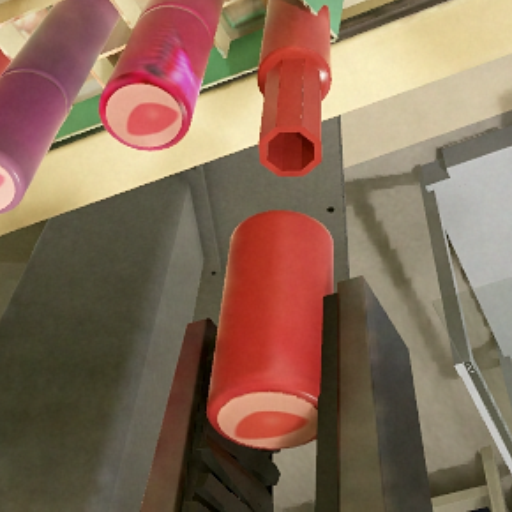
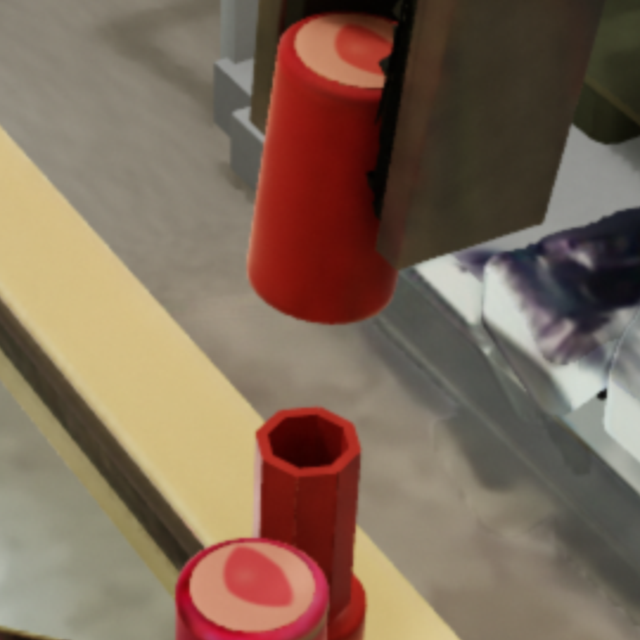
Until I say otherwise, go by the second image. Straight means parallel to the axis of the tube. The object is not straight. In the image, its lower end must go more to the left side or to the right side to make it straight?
right
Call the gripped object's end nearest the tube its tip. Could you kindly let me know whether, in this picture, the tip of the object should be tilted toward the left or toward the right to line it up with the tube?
The tip should be tilted toward the right.
